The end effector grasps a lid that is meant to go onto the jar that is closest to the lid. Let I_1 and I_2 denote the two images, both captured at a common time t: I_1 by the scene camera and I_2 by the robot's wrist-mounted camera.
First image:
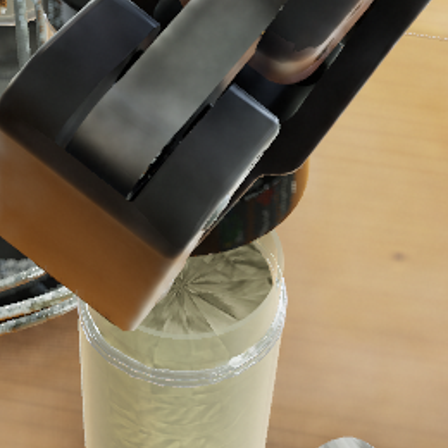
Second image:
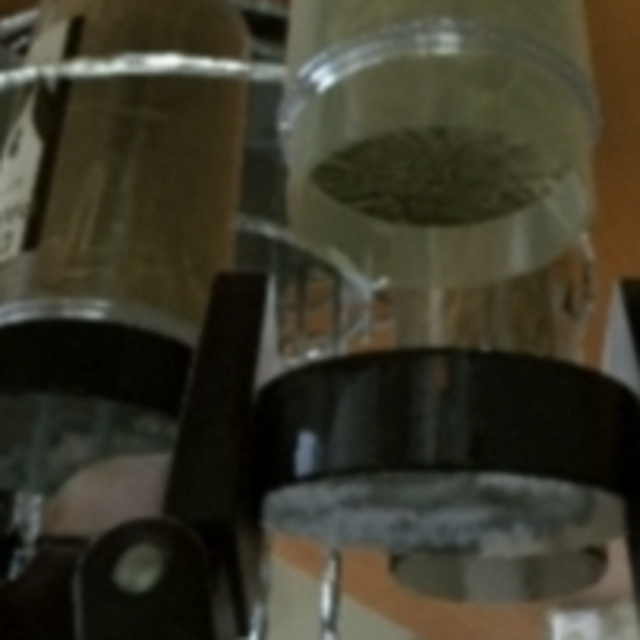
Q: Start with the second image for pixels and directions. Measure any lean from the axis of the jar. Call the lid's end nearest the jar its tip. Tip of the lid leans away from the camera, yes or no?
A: No
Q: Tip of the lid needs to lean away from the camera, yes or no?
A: Yes
